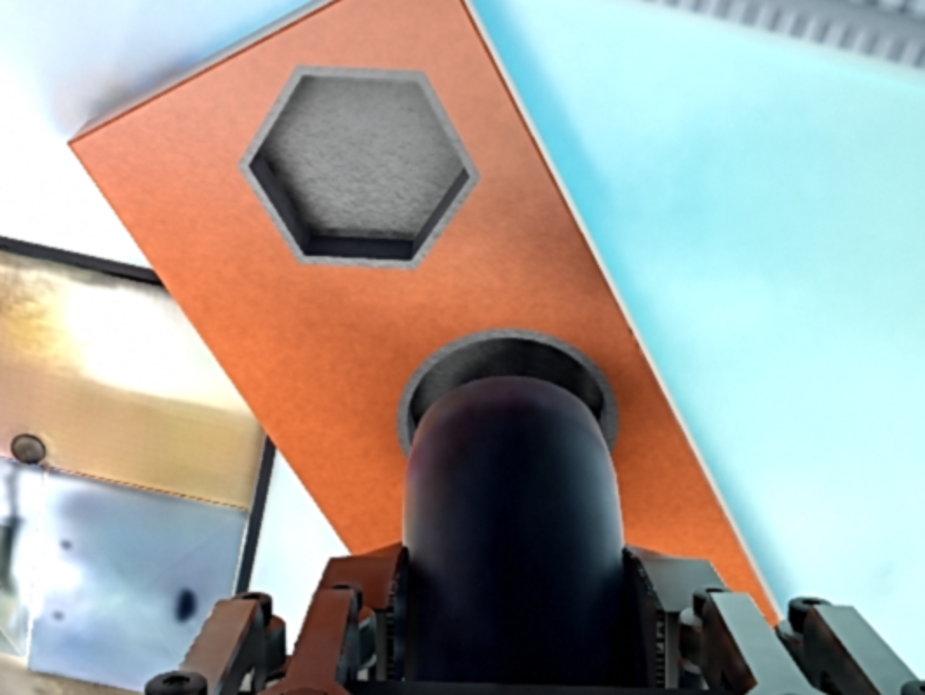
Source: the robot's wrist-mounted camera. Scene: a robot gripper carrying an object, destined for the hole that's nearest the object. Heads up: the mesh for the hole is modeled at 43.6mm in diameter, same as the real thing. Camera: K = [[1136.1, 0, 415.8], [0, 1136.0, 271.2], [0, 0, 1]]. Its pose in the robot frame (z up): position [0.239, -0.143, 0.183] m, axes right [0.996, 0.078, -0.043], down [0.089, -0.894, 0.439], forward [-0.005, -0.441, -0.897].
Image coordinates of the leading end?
(507, 443)

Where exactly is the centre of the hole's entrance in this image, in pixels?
(507, 425)

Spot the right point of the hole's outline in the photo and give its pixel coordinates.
(608, 421)

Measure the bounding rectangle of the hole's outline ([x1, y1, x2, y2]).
[407, 338, 607, 505]

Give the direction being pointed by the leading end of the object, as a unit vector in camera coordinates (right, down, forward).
[0.03, -0.57, 0.82]

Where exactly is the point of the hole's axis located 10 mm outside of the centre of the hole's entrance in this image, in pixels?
(508, 452)

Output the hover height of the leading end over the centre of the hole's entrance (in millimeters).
2.6 mm

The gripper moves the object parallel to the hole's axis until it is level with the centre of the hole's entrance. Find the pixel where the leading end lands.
(507, 436)

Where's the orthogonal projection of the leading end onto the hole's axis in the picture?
(507, 432)

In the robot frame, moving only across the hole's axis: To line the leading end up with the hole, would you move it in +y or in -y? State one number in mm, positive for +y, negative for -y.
2.9

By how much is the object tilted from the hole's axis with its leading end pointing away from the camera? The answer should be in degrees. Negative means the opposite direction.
-9

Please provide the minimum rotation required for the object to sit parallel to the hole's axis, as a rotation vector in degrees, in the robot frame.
[-8, -1, 0]

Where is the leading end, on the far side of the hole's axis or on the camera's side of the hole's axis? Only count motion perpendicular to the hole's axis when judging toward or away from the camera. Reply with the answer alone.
far side

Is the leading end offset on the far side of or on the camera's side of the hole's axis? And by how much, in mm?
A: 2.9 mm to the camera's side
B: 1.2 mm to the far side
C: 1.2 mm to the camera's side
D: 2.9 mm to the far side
D

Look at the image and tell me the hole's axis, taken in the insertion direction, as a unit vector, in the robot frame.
[0.00, 0.00, -1.00]

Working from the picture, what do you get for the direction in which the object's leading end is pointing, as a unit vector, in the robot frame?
[-0.02, 0.15, -0.99]
